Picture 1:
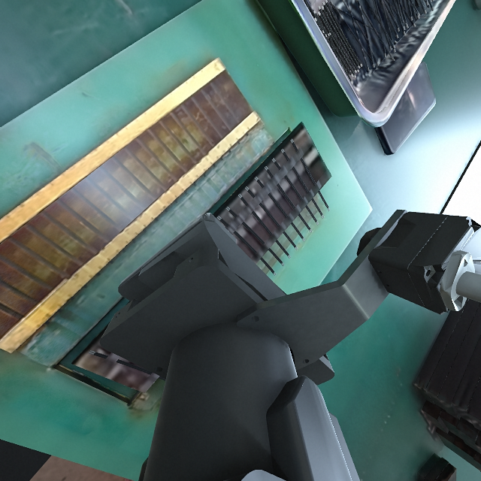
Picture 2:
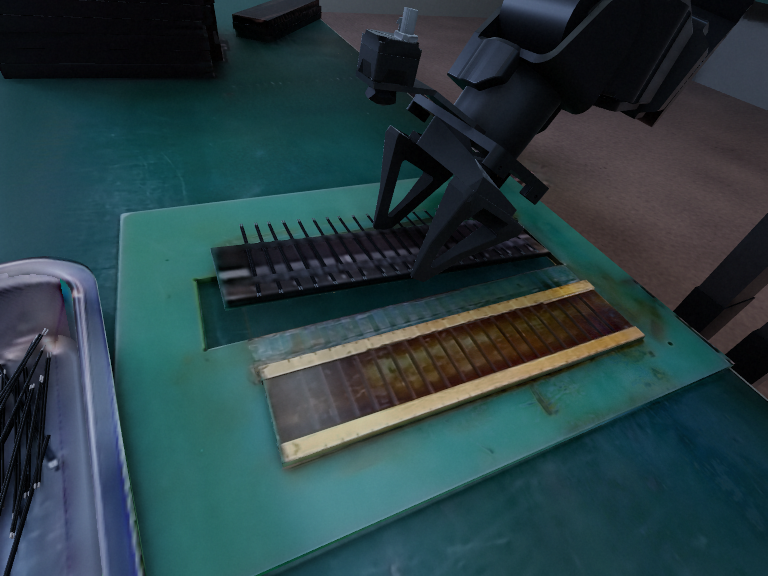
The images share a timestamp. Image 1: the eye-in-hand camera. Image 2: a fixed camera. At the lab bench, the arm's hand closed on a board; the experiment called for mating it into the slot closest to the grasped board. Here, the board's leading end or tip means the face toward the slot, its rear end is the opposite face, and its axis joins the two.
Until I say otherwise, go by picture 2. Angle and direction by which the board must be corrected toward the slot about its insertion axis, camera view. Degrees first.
2° clockwise
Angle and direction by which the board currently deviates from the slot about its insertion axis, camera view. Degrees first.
2° counterclockwise
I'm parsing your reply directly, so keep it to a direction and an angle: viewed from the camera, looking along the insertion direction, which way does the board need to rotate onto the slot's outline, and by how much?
clockwise 2°
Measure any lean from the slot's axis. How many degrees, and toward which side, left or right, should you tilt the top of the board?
2 degrees, left
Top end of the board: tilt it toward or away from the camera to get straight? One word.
toward
